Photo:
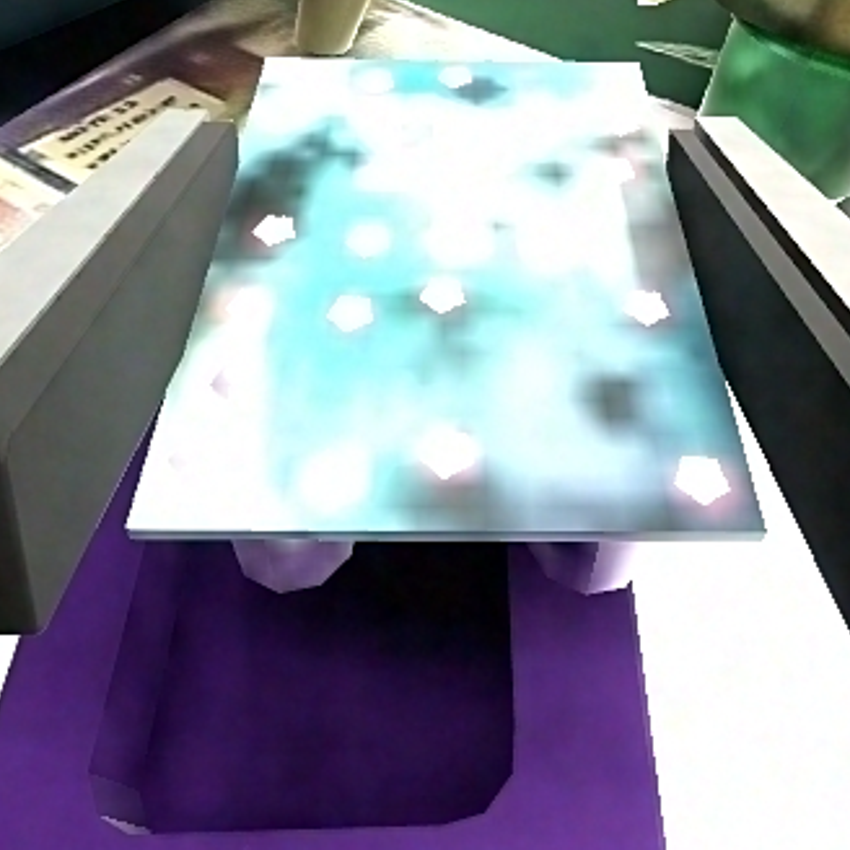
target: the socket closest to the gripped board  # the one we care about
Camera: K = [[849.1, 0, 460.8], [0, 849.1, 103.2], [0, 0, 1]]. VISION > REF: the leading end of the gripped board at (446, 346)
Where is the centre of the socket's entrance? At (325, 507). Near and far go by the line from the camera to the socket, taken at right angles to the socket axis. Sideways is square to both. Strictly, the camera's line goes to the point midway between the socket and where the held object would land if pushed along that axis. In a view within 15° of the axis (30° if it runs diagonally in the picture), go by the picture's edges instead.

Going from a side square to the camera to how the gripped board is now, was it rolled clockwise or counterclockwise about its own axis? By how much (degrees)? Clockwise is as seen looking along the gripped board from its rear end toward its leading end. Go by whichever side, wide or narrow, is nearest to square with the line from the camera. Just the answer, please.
1° clockwise
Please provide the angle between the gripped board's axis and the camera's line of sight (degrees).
35
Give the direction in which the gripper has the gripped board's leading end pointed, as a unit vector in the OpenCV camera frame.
[-0.02, 0.78, 0.63]
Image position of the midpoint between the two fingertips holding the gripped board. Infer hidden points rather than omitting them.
(451, 180)
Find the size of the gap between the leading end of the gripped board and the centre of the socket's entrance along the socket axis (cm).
0.8
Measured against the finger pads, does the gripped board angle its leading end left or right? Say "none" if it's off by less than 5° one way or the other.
none
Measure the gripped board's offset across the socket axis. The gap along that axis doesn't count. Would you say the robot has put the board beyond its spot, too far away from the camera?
Yes
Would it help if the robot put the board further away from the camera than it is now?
No
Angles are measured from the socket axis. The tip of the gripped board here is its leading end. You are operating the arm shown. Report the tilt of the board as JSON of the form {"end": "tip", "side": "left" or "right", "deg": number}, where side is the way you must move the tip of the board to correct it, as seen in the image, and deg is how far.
{"end": "tip", "side": "right", "deg": 10}
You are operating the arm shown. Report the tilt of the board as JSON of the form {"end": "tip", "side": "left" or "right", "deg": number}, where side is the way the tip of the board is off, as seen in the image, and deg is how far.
{"end": "tip", "side": "left", "deg": 10}
